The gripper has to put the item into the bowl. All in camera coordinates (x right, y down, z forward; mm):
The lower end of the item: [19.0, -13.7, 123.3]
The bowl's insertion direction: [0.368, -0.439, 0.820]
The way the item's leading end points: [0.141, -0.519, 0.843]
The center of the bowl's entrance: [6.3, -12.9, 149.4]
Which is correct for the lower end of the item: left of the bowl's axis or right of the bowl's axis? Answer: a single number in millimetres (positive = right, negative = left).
20.2
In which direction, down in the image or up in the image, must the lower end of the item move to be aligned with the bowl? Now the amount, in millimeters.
Down, 13.1 mm
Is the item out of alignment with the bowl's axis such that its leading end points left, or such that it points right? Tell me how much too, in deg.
Left, 13 deg
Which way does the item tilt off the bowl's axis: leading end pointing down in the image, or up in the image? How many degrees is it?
Up, 3 deg
